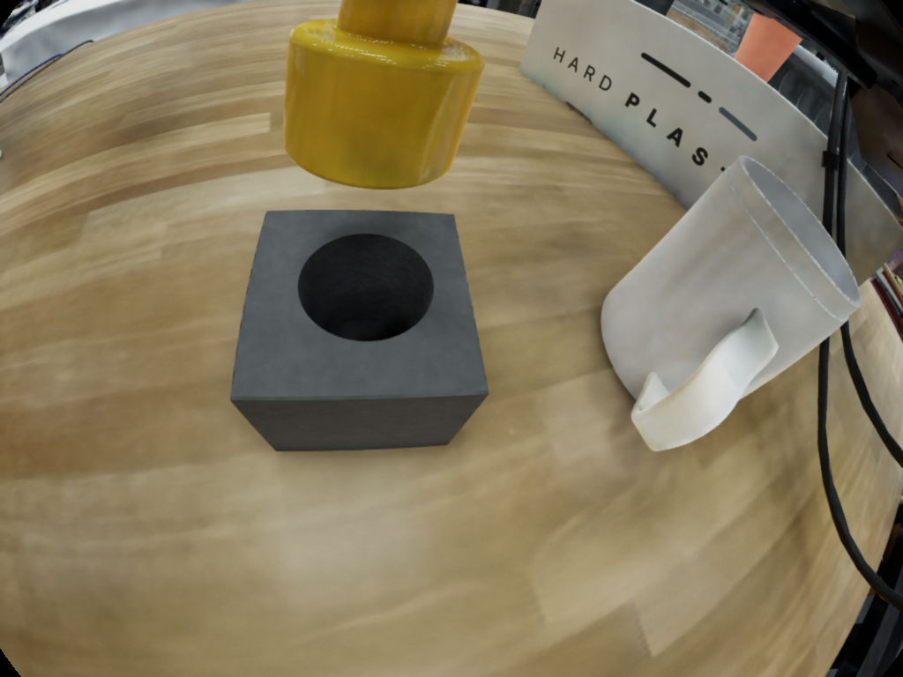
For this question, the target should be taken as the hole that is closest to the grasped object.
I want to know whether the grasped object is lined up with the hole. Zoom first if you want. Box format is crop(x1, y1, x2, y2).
crop(150, 0, 630, 480)
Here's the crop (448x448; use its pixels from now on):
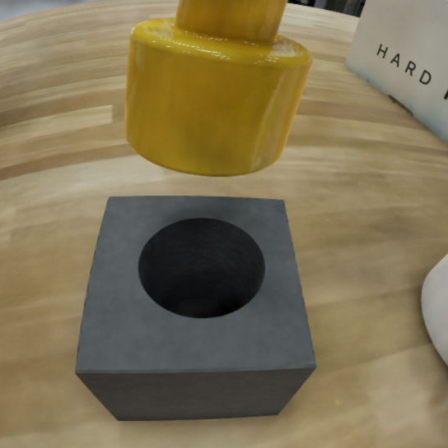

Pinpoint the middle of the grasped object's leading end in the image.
[204, 136]

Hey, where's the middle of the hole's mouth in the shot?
[201, 262]

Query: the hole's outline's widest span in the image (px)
127 px

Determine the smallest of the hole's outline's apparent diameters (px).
100 px

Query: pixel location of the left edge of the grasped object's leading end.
[126, 130]

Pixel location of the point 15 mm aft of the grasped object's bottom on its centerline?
[219, 60]

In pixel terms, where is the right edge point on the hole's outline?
[265, 264]

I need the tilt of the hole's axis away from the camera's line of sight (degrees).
38°

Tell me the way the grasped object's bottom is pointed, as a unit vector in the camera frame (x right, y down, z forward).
[-0.27, 0.55, 0.79]

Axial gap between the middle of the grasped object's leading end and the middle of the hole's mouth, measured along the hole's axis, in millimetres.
30.8 mm

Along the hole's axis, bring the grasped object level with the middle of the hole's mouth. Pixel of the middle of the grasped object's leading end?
[198, 244]

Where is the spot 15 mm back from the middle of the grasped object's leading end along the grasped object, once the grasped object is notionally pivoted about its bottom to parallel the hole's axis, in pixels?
[212, 61]

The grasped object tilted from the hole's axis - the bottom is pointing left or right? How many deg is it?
Left, 4°

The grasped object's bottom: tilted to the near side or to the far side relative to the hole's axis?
Near side

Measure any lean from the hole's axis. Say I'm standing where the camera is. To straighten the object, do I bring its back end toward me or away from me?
Toward

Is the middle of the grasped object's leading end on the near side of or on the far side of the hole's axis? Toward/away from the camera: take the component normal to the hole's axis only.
Far side

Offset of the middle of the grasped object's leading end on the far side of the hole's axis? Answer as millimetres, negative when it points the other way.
5.5
